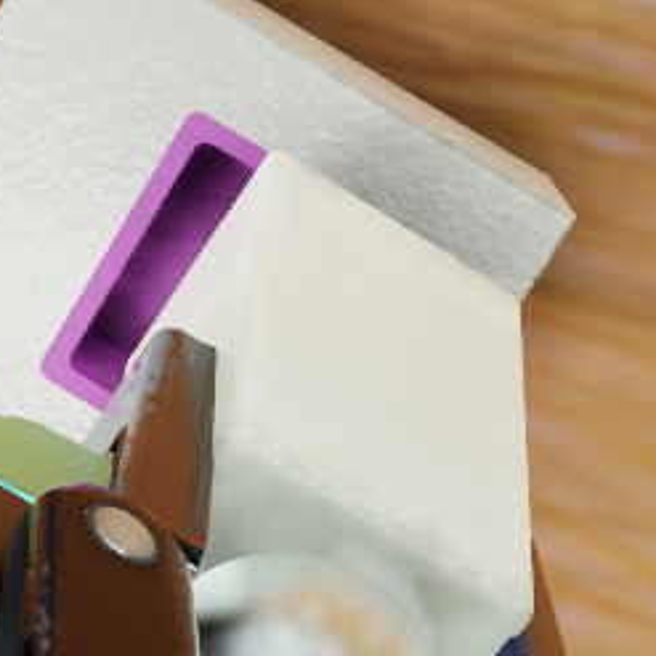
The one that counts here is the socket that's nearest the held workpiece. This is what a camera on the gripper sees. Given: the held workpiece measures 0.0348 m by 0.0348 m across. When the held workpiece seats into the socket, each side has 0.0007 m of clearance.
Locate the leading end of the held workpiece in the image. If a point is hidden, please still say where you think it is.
(319, 334)
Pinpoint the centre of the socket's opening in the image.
(249, 323)
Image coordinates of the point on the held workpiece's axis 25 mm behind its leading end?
(310, 444)
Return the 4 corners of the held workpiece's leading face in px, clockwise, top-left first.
(273, 142), (524, 299), (362, 514), (122, 367)
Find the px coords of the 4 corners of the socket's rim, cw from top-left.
(200, 137), (439, 281), (296, 506), (64, 364)
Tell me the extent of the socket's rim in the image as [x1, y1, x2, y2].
[64, 137, 439, 506]
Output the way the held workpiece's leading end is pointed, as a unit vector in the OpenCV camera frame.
[0.11, -0.24, 0.96]
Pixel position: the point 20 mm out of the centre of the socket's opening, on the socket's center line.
(237, 374)
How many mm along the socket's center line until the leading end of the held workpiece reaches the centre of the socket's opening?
16.1 mm
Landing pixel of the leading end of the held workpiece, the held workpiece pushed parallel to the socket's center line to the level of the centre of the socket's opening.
(321, 296)
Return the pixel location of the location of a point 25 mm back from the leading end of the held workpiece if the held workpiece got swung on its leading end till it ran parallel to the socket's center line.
(313, 408)
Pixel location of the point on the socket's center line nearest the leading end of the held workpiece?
(239, 363)
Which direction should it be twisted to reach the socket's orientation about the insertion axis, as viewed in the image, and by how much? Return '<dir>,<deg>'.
counterclockwise,2
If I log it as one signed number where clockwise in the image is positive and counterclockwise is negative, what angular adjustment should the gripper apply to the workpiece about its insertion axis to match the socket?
-2°
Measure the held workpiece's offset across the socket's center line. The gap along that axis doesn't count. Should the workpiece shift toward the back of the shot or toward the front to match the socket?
Toward the back
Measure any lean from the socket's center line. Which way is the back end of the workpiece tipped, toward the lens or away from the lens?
Away from the lens
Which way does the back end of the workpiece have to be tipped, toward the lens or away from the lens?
Toward the lens
